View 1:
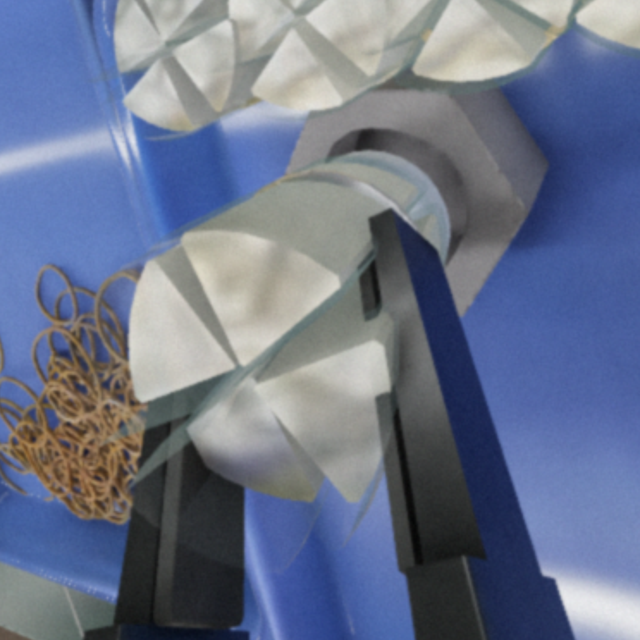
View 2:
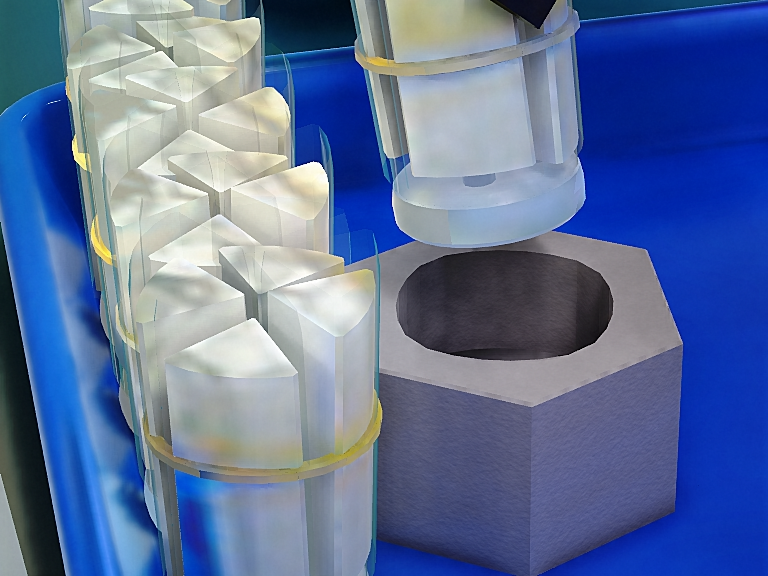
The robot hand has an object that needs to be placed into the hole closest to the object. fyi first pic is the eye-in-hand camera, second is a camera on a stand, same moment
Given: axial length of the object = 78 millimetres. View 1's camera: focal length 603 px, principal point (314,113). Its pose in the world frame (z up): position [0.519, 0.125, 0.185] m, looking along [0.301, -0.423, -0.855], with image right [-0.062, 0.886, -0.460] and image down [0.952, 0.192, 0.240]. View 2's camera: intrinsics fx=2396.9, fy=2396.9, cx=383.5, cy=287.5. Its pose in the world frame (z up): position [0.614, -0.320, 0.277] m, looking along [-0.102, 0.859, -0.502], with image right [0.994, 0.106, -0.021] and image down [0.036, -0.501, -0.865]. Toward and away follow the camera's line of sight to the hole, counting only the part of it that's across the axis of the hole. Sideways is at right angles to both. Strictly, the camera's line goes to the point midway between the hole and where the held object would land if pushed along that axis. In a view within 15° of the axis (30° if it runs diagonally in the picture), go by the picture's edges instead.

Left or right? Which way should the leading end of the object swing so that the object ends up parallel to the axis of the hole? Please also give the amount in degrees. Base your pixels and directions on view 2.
8 degrees left

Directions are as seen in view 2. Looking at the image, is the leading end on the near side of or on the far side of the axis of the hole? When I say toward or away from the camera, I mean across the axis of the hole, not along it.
Far side

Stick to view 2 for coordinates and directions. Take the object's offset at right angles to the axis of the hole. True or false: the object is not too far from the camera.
False

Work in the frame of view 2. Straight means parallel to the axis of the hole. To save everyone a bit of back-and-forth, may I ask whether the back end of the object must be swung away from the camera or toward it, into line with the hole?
Toward

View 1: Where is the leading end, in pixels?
(374,223)

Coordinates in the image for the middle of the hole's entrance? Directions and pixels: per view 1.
(388,203)

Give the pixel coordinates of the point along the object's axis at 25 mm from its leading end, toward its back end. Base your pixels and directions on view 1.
(343,260)

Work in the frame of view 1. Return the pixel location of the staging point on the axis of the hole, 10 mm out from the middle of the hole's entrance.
(375,217)

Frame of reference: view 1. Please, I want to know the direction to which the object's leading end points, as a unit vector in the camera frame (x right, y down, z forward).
[0.34, -0.13, 0.93]

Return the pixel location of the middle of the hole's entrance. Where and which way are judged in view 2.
(504,303)

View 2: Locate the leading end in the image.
(491,212)

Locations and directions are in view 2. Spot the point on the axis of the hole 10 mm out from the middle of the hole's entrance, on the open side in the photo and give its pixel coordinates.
(504,258)

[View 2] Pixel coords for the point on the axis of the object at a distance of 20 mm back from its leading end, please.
(477,114)

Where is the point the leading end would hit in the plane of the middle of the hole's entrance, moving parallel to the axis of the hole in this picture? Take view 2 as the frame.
(491,295)

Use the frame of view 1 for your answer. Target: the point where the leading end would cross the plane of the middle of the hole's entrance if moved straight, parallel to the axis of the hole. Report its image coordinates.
(400,196)

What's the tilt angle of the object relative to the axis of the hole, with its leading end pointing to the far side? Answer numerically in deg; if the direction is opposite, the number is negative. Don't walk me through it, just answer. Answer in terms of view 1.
+10

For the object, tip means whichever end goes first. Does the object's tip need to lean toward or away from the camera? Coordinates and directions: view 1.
It needs to lean toward the camera.
